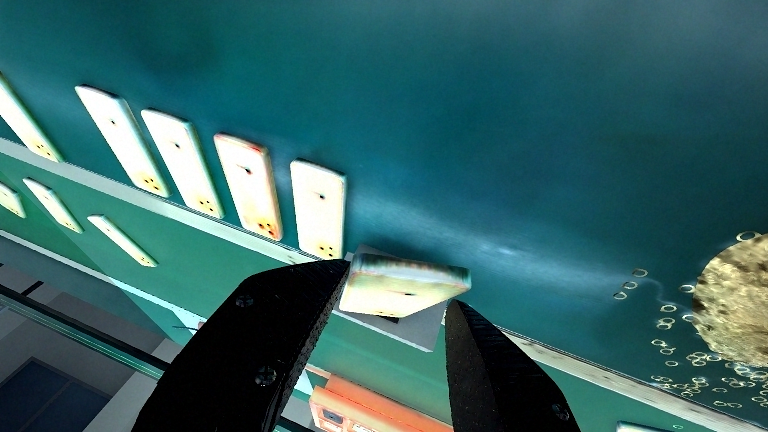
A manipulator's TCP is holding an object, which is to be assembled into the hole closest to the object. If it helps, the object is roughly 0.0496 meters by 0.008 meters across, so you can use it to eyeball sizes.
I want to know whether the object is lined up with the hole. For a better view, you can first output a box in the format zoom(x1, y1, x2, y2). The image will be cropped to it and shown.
zoom(300, 220, 440, 360)
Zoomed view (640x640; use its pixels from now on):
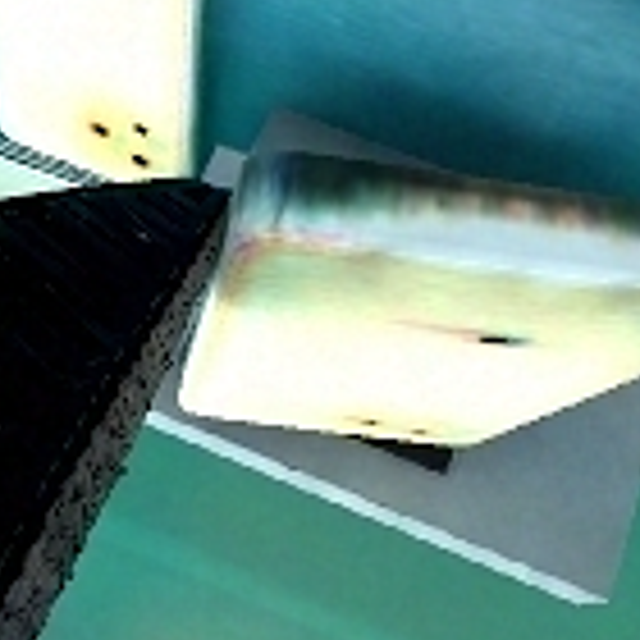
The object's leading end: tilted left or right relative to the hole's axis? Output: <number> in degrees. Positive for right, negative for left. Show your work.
Leading end at (328, 406)
50 mm back along its center line: (381, 360)
If it were straight, that would be at (328, 351)
The difference has a component of 52.9 px right
At about 7.53 px/mm, that's 52.9 / 7.53 = 7.0 mm
Its back end leans asin(7.0 / 50) = 8° that way, so its leading end points left
So: -8
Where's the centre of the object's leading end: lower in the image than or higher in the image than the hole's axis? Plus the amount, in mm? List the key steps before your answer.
Leading end at (328, 406), hole at (320, 395)
Gap along the axis ≈ 5.5 mm
Pushed straight in, it lands at (328, 411)
Its miss has a component of 15.6 px down in the image
Scale that way ≈ 6.09 px/mm
Offset = 15.6 / 6.09 = 2.6 mm
So: 2.6 mm lower
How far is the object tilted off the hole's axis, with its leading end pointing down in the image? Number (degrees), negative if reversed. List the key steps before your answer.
Leading end at (328, 406)
50 mm back along its center line: (381, 360)
If it were straight, that would be at (328, 351)
The difference has a component of 8.0 px down in the image
At about 7.7 px/mm, that's 8.0 / 7.7 = 1.0 mm
Its back end leans asin(1.0 / 50) = 1° that way, so its leading end points up in the image
So: -1
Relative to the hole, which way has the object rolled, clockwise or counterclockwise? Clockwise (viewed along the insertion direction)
counterclockwise
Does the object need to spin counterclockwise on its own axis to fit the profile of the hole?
no
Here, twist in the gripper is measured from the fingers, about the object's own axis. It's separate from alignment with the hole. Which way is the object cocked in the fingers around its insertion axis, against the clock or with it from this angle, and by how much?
Against the clock, 12°
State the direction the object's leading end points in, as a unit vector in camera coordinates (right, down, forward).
[-0.18, 0.41, 0.90]
